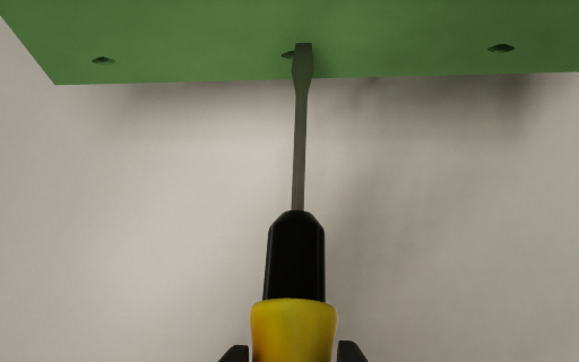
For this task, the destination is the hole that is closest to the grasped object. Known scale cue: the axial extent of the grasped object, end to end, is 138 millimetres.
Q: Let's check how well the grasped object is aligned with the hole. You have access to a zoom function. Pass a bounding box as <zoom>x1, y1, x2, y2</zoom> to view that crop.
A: <zoom>230, 0, 400, 170</zoom>
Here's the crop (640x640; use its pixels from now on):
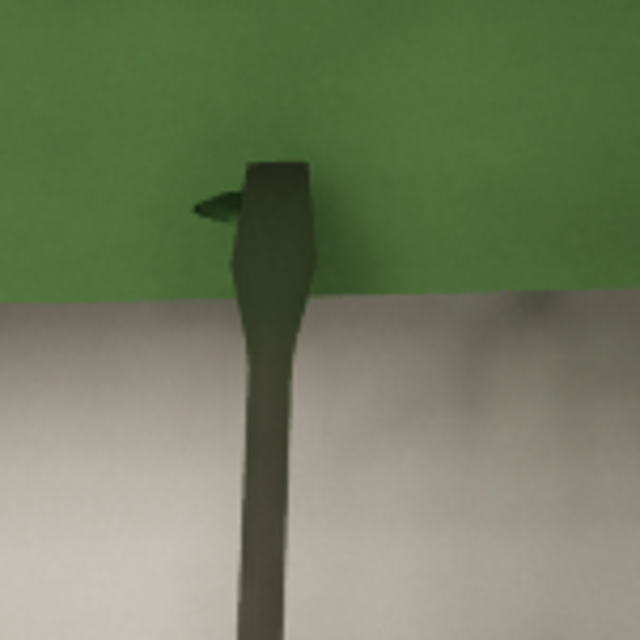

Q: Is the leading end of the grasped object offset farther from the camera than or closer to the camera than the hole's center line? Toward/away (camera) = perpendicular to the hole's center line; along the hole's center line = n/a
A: closer

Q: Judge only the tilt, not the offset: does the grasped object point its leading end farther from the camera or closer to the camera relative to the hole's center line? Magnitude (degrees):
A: closer, 1.2 deg

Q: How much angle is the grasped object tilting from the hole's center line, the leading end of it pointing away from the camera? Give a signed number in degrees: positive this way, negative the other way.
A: -1.2

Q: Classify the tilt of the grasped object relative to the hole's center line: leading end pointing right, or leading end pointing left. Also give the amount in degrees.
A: left, 1.1 deg

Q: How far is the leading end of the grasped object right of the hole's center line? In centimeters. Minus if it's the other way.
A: 0.23

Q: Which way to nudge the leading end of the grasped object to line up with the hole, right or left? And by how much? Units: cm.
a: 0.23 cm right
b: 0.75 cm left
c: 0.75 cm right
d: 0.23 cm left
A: d

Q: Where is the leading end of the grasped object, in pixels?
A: [277, 163]

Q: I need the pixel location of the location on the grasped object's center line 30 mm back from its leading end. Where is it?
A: [262, 567]

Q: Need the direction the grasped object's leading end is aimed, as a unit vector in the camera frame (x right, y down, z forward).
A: [0.04, -0.90, 0.43]

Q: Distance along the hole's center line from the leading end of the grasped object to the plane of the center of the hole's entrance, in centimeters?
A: 0.19 cm

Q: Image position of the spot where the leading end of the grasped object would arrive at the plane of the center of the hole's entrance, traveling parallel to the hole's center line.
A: [278, 140]
